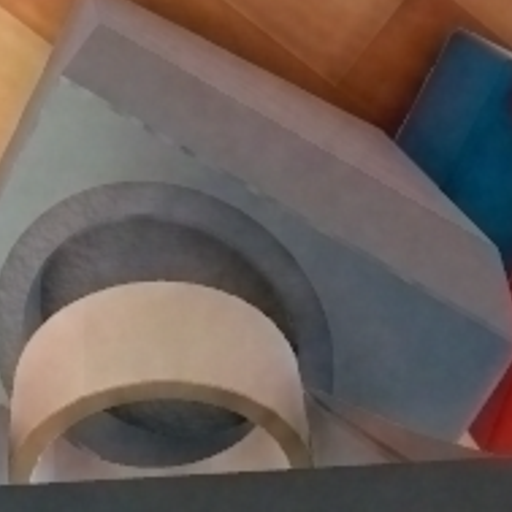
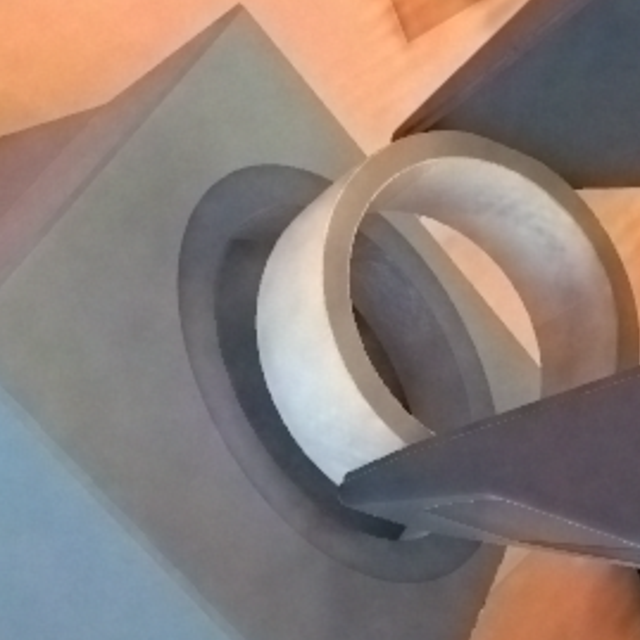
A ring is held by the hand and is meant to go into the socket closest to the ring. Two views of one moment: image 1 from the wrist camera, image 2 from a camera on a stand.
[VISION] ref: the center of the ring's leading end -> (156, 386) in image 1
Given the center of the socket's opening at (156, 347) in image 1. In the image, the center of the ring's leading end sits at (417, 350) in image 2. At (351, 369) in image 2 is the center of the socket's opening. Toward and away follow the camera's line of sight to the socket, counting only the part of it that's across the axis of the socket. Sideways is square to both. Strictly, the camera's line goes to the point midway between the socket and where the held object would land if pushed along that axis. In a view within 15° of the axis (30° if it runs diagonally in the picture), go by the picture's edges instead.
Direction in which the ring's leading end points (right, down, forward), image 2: [-0.50, 0.24, 0.83]
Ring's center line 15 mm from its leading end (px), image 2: (489, 306)
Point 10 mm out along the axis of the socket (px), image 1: (143, 391)
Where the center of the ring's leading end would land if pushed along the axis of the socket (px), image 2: (356, 384)
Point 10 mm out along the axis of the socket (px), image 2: (415, 333)
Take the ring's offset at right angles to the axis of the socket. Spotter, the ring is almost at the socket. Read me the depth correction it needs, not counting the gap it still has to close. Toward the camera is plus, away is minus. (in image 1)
-1 mm
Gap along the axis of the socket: 10 mm
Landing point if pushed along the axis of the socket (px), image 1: (167, 345)
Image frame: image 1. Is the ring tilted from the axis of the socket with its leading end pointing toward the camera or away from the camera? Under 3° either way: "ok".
Toward
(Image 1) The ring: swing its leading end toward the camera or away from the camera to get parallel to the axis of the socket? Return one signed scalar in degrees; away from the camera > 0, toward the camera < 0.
13
